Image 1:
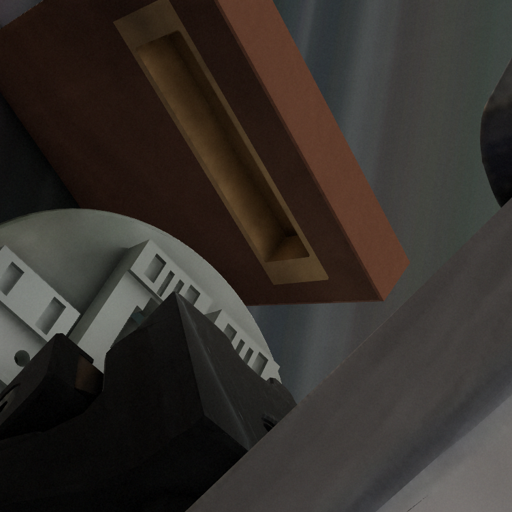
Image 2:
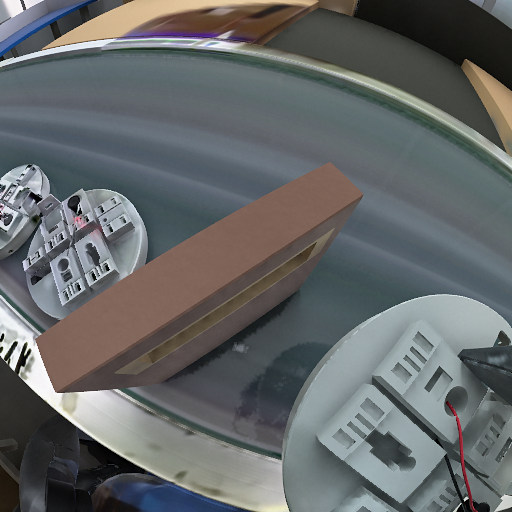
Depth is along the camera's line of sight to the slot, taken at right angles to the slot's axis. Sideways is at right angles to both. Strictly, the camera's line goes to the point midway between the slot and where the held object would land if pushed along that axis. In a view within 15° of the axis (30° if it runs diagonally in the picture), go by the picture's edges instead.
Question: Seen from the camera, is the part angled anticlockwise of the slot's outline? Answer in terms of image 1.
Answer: Yes

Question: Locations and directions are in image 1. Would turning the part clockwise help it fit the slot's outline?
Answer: Yes.

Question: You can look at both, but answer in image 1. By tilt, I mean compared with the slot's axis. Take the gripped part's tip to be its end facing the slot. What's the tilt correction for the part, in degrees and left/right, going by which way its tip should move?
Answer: 9° right

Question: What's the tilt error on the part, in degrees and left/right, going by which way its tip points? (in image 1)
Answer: 9° left

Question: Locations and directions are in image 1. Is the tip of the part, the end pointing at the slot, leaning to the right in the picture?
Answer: No

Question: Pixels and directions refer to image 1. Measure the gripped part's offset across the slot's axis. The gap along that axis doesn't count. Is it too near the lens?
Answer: No

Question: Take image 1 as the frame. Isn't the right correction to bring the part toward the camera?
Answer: Yes

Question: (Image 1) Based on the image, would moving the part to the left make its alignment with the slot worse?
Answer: No

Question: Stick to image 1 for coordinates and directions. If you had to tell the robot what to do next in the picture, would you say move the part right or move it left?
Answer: I'd say move it left.

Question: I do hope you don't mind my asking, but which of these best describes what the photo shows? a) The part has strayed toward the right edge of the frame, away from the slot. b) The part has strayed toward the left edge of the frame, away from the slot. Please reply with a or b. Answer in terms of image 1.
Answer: a
